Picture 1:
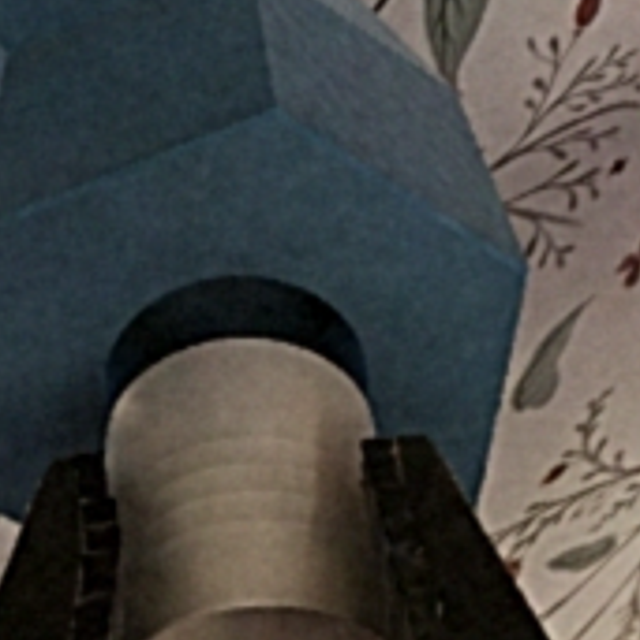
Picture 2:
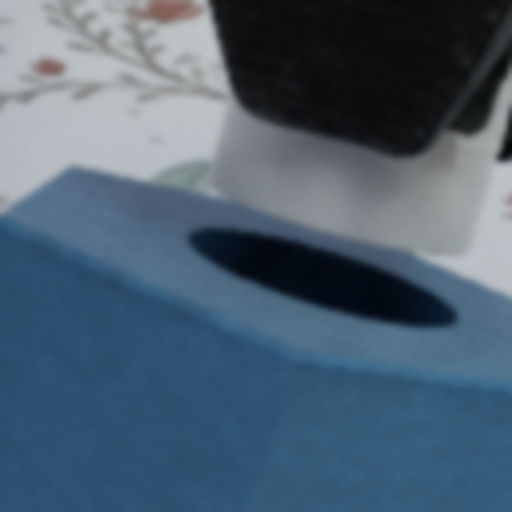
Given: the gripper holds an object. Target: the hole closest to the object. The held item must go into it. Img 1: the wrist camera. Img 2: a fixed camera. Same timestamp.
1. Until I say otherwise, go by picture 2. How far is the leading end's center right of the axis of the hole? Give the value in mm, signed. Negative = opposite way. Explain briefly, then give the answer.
Leading end at (342, 217), hole at (327, 277)
Gap along the axis ≈ 4.9 mm
Pushed straight in, it lands at (322, 275)
Its miss has a component of 5.1 px left
Scale that way ≈ 13.73 px/mm
Offset = 5.1 / 13.73 = 0.4 mm
Final answer: -0.4
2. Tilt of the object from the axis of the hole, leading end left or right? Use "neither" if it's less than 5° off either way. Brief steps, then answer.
Leading end at (342, 217)
10 mm back along its center line: (376, 94)
If it were straight, that would be at (383, 97)
The difference has a component of 7.6 px left
At about 13.94 px/mm, that's 7.6 / 13.94 = 0.5 mm
Its back end leans asin(0.5 / 10) = 3° that way, so its leading end points right
Final answer: neither
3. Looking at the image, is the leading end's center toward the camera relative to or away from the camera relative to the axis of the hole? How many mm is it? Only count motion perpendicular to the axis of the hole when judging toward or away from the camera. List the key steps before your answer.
Picture 2: leading end at (342, 217), hole at (327, 277)
Picture 1: leading end at (240, 440), hole at (235, 386)
Let g be the gap along the axis, d the offset away from picture 2's camera, and s the offset to the right in picture 2
s ≈ -0.4 mm
In picture 2 it looks 4.9 mm out along the axis: 0.98 g + 0.21 d = 4.9
In picture 1 it looks 0.0 mm across the axis (right is positive): -0.94 d - 0.33 s = 0.0
Solving: g = 5.0 mm, d = 0.1 mm
Final answer: away, 0.1 mm
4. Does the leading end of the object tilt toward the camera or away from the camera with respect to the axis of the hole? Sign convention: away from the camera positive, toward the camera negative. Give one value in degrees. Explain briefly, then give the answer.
If it were straight, the object would be seen about 80° from end-on
It's seen about 81° from end-on
Its back end leans 81 - 80 = 1° away from the camera, so its leading end points toward the camera
Final answer: -1
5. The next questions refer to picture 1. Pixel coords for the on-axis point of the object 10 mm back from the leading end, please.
(249, 564)
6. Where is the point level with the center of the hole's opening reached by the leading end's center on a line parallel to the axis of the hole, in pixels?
(235, 391)
